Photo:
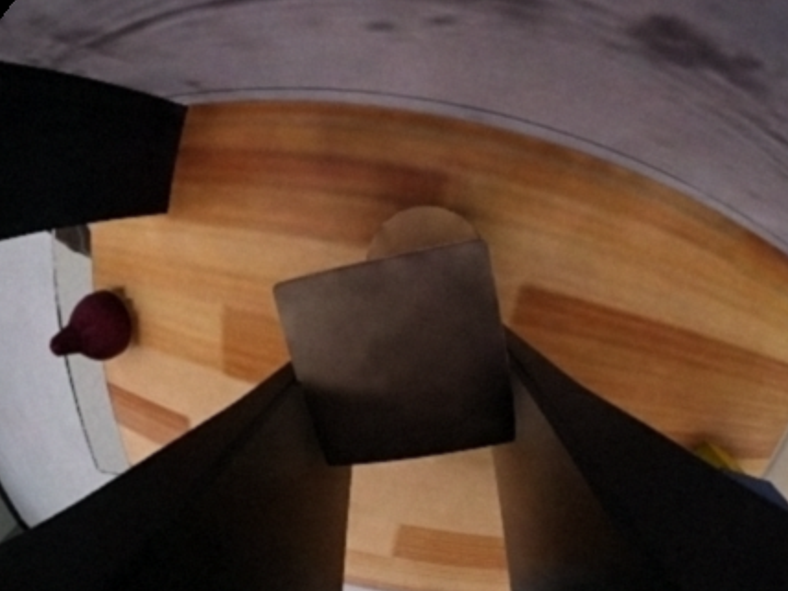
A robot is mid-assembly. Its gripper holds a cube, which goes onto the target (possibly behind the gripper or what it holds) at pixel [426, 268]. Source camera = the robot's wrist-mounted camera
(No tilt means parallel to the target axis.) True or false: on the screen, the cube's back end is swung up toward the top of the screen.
True

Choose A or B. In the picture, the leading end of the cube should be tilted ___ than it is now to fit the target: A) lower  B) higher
B

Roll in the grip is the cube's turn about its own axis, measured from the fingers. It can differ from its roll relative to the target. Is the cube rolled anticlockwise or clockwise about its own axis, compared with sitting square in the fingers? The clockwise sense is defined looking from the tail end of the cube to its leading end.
anticlockwise

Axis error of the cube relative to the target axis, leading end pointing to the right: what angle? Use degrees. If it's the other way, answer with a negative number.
-1.2

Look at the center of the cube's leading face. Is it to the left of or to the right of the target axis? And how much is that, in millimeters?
2.4 mm left

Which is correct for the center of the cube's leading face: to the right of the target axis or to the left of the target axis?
left

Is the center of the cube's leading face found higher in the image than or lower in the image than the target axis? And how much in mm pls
7.9 mm lower

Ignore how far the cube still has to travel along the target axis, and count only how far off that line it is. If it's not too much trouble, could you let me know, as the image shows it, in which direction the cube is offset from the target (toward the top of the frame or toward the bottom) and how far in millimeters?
Toward the bottom of the frame, 7.9 mm
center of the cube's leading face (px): (405, 341)
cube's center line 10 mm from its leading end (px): (399, 362)
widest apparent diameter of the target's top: 124 px
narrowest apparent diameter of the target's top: 120 px
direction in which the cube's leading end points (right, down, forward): [0.05, -0.23, 0.97]
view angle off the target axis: 9.2°
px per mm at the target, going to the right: 4.4

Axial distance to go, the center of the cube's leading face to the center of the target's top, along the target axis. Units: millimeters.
Unclear when looking along the axis: about 20 to 31 mm. A look from the side would settle it.
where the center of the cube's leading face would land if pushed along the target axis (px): (416, 301)
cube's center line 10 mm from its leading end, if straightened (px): (397, 367)
